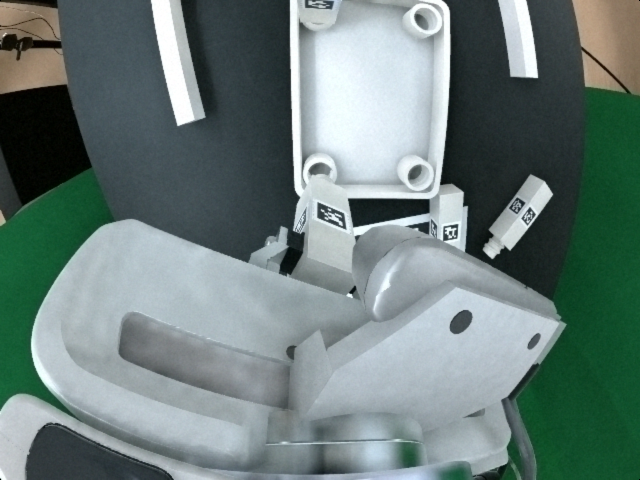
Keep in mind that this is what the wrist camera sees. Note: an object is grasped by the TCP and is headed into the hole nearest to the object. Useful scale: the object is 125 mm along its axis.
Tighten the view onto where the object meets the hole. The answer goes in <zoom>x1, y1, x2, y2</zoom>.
<zoom>280, 110, 390, 220</zoom>
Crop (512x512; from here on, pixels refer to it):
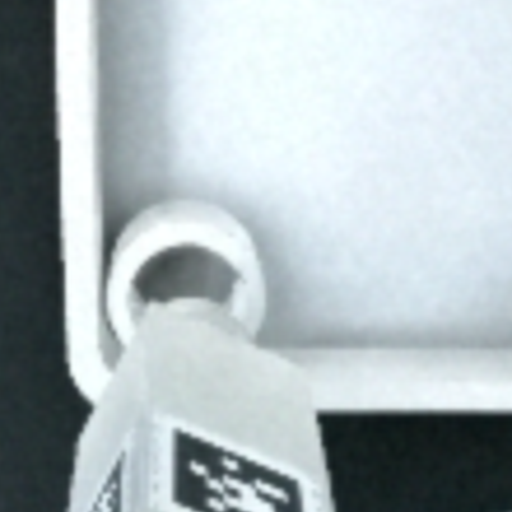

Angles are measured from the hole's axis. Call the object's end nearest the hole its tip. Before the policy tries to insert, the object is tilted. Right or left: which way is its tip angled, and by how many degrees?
Right, 1.9 degrees

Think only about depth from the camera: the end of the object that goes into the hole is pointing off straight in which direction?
Toward the camera

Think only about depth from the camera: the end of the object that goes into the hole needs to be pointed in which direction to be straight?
Away from the camera

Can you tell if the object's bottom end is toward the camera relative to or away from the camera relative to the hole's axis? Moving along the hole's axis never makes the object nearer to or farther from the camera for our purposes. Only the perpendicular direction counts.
away

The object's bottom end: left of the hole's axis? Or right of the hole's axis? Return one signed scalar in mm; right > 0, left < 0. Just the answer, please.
0
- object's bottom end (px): (191, 343)
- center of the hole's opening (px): (186, 301)
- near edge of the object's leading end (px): (186, 295)
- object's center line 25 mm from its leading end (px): (191, 402)
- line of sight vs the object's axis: 24.6 degrees

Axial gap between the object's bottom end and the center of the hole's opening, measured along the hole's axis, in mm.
Can't tell exactly from this far: probably 0 to 26 mm. A closer look would settle it.
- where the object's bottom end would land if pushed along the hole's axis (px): (188, 314)
